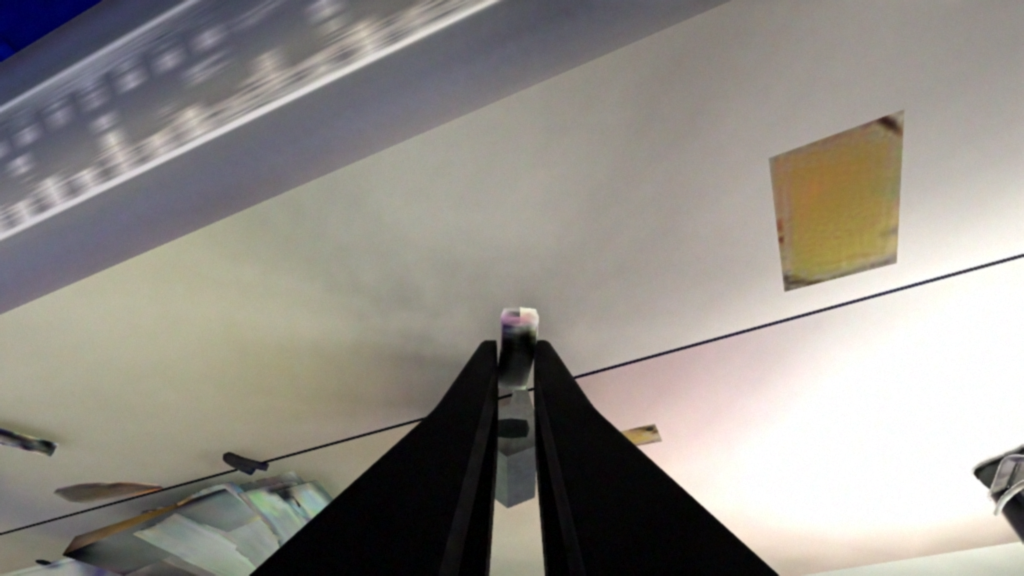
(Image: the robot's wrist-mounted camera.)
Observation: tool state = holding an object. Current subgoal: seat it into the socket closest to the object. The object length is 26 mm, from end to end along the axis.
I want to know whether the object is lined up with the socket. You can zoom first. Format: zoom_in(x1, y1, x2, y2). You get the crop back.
zoom_in(420, 250, 650, 480)
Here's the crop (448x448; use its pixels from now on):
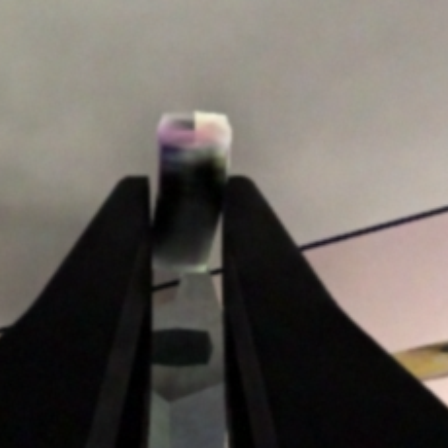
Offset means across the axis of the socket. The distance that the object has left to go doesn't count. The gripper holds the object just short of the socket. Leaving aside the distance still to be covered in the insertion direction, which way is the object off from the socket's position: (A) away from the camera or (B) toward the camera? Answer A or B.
A
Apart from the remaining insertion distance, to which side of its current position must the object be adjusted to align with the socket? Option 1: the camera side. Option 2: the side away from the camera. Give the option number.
1
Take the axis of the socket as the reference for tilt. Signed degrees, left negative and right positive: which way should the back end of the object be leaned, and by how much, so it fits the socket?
-3°
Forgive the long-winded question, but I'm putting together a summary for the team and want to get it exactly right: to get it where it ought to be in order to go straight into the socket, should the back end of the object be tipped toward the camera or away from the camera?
Away
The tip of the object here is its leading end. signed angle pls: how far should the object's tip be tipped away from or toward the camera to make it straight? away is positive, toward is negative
-9°
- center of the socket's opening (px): [177, 347]
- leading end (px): [179, 255]
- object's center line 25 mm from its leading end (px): [193, 135]
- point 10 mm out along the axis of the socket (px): [177, 297]
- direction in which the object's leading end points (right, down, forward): [-0.06, 0.63, 0.77]
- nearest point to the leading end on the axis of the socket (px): [177, 303]
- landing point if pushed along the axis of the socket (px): [179, 299]
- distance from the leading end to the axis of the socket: 7.0 mm
